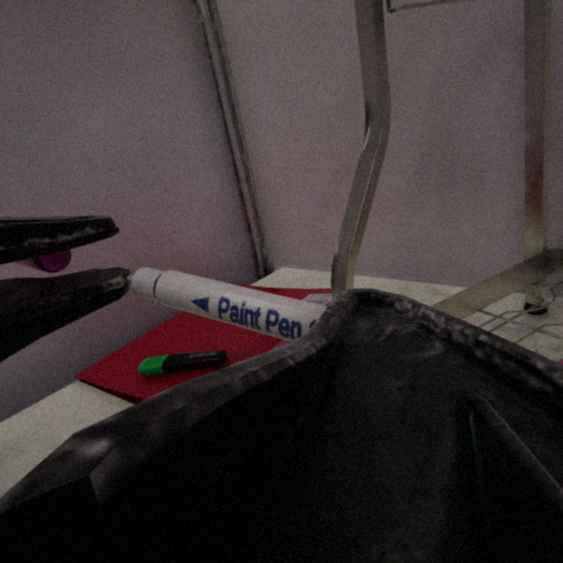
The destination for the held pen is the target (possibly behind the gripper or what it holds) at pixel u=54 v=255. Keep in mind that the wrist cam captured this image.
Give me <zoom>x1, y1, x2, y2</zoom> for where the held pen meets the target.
<zoom>20, 120, 280, 380</zoom>
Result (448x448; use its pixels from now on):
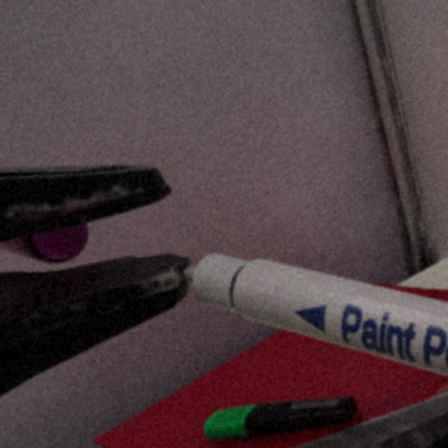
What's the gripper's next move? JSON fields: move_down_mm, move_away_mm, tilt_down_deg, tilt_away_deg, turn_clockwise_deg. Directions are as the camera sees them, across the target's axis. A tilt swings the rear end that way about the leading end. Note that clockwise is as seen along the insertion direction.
{"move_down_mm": -2.0, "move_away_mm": -7.7, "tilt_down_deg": -2, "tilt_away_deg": -13, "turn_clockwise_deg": 0}
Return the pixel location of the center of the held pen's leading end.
(186, 272)
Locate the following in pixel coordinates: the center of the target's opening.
(59, 234)
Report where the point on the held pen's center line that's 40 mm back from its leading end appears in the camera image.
(400, 327)
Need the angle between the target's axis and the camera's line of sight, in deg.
22°
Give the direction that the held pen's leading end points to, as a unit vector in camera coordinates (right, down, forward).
[-0.88, -0.19, 0.44]
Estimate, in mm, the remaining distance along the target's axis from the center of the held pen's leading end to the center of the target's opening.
29.7 mm
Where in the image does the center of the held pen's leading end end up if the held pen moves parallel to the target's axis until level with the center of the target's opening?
(99, 253)
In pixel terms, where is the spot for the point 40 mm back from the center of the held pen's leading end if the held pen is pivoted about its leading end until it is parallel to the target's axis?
(360, 309)
